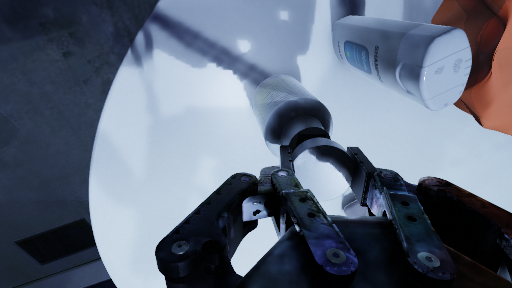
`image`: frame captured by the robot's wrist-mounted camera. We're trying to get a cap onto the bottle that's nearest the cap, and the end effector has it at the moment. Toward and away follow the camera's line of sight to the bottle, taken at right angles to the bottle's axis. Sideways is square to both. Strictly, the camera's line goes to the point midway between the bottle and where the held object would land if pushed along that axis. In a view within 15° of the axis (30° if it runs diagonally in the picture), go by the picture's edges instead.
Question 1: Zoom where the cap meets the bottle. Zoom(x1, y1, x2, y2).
zoom(250, 110, 360, 220)
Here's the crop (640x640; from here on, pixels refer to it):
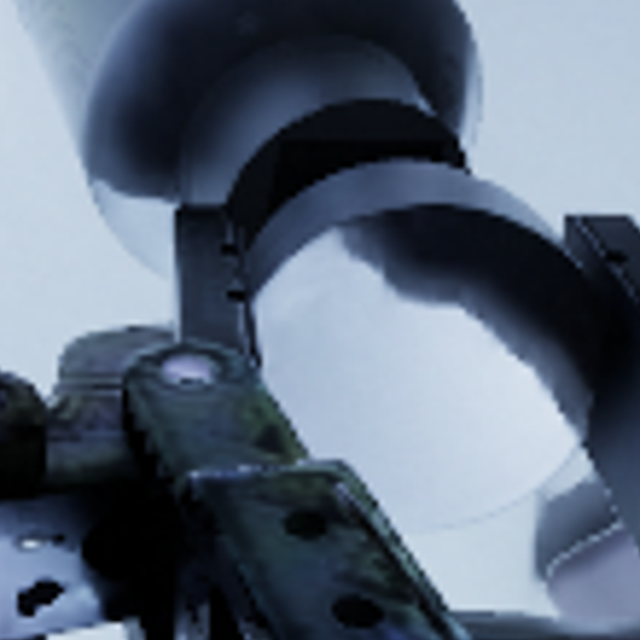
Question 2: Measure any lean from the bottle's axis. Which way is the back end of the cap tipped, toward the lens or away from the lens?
Toward the lens
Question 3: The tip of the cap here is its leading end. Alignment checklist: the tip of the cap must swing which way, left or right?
left
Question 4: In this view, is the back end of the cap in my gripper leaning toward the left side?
Yes
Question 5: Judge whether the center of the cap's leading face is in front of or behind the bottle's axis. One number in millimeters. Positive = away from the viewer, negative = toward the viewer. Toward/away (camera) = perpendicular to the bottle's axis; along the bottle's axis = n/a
3.8
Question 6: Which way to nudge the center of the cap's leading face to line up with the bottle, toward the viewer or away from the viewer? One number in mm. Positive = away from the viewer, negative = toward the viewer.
-3.8
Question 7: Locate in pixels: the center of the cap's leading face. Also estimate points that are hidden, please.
(392, 308)
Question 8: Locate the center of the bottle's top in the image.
(346, 216)
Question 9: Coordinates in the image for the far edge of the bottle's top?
(403, 300)
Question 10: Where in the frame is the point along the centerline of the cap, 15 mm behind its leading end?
(416, 370)
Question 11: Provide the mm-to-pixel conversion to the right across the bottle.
8.3
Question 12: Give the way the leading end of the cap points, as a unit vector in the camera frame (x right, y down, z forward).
[0.06, -0.37, 0.93]
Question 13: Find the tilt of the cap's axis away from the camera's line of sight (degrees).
28.0°
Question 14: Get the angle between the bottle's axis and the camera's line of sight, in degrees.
37.8°
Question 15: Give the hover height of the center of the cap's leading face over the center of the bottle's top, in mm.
14.1 mm
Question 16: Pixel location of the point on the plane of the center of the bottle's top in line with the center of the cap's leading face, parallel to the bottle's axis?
(349, 243)
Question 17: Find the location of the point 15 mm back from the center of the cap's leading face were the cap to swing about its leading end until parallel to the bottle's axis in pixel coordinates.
(445, 387)
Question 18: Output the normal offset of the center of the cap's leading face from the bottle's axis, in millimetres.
4.1 mm
